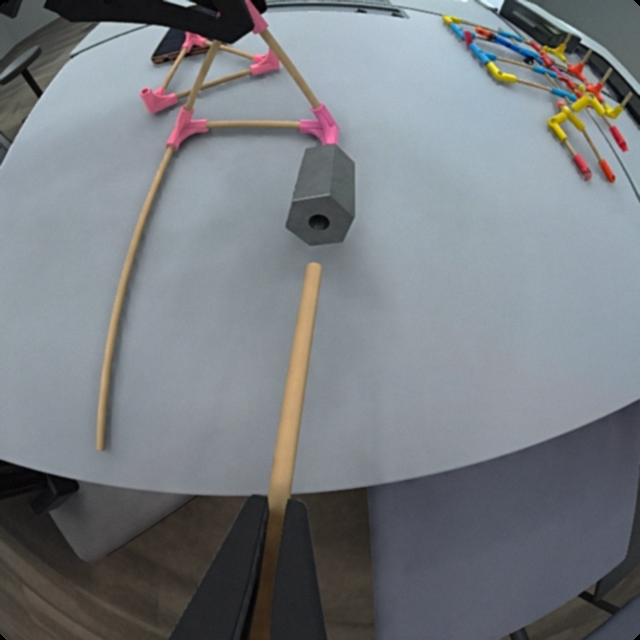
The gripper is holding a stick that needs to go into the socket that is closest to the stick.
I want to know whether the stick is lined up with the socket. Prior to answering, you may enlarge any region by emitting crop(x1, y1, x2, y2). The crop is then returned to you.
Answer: crop(210, 190, 390, 370)
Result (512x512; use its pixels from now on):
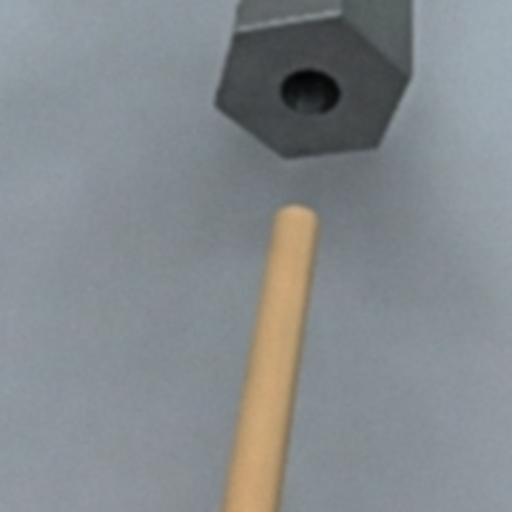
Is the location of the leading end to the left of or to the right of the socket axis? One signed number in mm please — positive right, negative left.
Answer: 0.3
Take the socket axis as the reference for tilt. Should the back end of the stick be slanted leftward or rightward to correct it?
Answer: It should be slanted rightward.
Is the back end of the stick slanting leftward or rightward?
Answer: It slants leftward.
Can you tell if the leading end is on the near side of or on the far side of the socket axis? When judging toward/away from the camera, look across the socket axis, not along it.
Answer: Far side
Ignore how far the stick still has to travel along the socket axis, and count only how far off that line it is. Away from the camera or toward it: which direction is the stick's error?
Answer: Away from the camera.
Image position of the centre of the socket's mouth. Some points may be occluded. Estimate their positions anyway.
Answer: (310, 92)
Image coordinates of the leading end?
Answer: (297, 219)
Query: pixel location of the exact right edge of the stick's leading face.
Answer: (320, 223)
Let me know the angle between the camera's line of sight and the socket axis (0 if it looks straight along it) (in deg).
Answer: 41°
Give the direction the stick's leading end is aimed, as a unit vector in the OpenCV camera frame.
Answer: [0.11, -0.84, 0.52]
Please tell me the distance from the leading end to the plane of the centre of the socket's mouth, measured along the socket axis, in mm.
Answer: 16.5 mm
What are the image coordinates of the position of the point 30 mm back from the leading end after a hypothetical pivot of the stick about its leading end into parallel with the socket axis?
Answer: (266, 489)
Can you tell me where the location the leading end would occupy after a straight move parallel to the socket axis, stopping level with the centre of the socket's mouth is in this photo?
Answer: (310, 113)
